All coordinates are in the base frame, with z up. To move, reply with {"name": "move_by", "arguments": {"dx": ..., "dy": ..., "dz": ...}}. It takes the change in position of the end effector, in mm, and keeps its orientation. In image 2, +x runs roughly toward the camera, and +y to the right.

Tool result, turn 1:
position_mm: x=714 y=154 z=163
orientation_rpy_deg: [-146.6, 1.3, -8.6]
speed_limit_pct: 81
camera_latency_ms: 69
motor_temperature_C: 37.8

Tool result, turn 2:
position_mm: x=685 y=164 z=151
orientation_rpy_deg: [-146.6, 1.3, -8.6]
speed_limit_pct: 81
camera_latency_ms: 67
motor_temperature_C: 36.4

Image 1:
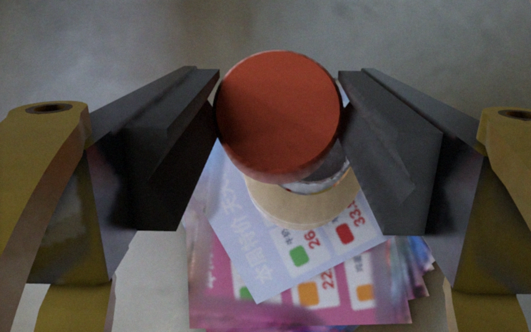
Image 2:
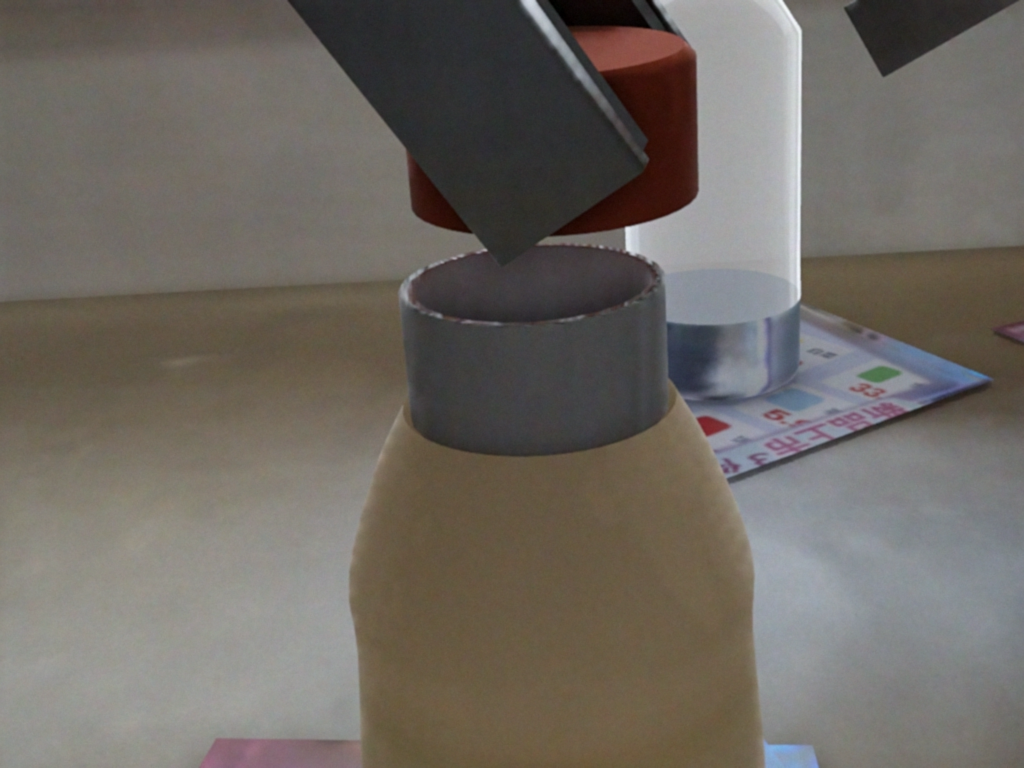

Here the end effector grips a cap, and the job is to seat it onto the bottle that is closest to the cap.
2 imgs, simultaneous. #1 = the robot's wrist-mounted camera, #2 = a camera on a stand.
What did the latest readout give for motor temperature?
36.4 C

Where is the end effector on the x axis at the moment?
685
